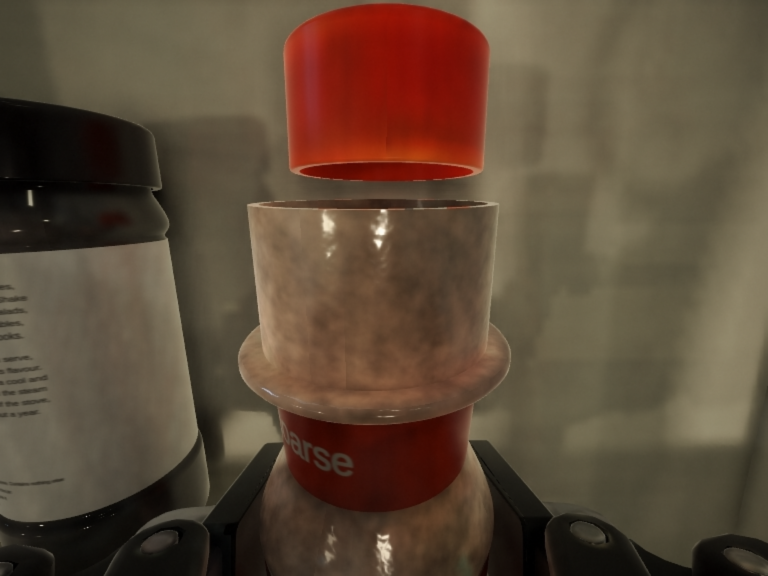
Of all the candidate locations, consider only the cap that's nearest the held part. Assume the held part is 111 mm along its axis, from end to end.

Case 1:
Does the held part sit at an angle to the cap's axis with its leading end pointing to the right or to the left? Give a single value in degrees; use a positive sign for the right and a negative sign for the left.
0
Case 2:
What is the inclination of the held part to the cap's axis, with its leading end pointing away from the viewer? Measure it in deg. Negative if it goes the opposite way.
-4
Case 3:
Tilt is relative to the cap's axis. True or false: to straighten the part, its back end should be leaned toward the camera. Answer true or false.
true
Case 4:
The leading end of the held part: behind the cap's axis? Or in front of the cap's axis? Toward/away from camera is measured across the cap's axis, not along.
In front
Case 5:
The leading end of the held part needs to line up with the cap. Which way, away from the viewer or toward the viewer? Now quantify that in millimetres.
Away, 26.6 mm
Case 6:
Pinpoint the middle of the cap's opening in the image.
(386, 173)
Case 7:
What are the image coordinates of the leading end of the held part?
(374, 202)
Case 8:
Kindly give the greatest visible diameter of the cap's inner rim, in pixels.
175 px
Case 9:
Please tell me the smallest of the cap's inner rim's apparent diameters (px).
19 px
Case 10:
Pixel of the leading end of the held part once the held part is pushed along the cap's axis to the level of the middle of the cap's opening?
(374, 155)
